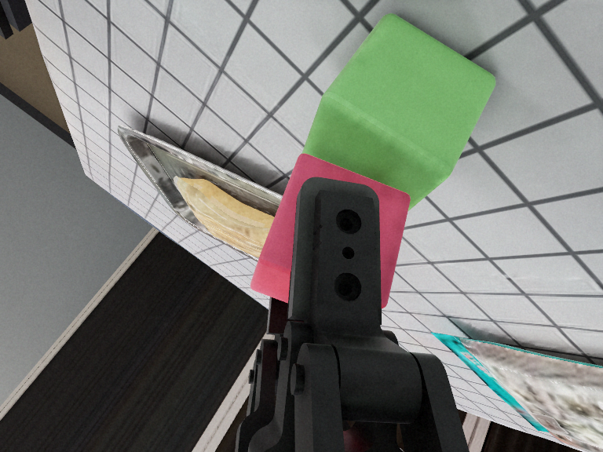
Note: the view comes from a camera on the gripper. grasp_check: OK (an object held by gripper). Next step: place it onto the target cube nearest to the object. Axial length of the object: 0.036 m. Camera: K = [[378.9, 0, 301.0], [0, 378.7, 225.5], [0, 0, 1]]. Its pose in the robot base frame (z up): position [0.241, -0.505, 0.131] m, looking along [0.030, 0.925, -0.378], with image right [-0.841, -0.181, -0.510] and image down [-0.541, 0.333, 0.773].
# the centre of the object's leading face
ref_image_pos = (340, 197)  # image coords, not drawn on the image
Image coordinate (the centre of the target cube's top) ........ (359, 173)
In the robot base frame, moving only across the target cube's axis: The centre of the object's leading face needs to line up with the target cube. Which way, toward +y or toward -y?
+y
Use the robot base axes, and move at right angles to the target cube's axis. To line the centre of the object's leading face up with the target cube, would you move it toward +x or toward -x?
-x
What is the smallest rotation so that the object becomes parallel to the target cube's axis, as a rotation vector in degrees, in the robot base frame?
[-2, 13, 0]
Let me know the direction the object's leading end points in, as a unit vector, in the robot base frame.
[0.22, 0.04, -0.97]
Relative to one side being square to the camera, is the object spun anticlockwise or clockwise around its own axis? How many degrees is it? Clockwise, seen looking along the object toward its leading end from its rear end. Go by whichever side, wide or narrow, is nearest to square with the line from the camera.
clockwise, 9 deg
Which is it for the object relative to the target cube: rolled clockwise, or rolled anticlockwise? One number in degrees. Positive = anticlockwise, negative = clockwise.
0
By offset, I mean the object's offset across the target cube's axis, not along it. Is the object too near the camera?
Yes
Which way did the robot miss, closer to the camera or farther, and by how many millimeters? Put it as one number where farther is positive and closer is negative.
-7.2 mm
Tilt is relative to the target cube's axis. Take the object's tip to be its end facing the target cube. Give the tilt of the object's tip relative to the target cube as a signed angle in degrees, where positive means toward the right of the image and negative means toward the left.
-13°
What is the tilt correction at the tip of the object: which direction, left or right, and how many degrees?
Right, 13°
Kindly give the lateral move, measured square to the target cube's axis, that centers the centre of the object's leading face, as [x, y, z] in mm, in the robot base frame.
[-1.4, 7.2, 0.0]
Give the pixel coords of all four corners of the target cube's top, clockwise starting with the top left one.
(321, 99), (447, 178), (387, 228), (296, 169)
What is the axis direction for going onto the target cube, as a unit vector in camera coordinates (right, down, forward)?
[0.51, -0.77, 0.38]
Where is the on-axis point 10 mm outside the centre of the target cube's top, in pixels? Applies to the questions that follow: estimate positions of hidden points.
(347, 193)
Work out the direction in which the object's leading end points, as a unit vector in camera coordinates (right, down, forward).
[0.30, -0.86, 0.41]
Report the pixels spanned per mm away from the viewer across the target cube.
1.5
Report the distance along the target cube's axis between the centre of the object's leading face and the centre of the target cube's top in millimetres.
16.8 mm
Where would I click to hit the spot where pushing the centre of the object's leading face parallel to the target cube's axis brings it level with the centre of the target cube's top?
(363, 161)
